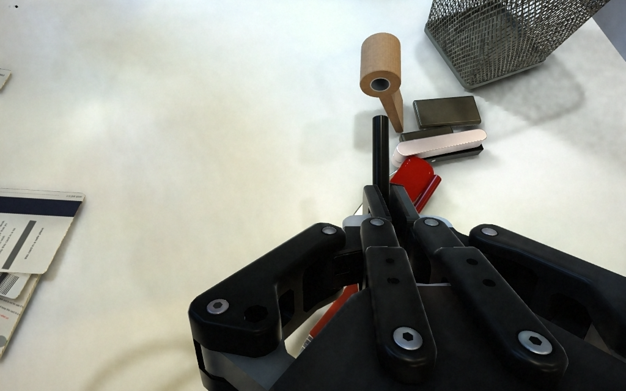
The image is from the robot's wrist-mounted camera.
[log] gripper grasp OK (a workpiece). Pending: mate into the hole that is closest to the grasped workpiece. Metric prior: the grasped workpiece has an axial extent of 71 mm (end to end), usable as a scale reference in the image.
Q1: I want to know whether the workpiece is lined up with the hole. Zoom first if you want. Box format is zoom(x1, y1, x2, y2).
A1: zoom(330, 20, 510, 200)
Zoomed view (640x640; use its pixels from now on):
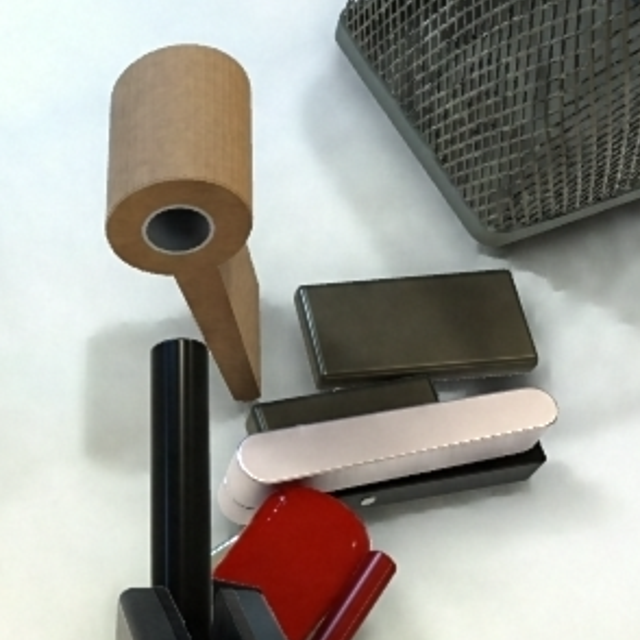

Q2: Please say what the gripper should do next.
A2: Tilt the workpiece's rear end 12° towards the camera, pivoting on its leading end. Move the workpiece 6.5 mm away from the camera. Then slide it straight in.
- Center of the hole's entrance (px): (178, 230)
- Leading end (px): (179, 349)
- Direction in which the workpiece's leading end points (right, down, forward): [0.03, -0.99, 0.17]
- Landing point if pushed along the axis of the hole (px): (180, 202)
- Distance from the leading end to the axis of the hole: 6.5 mm
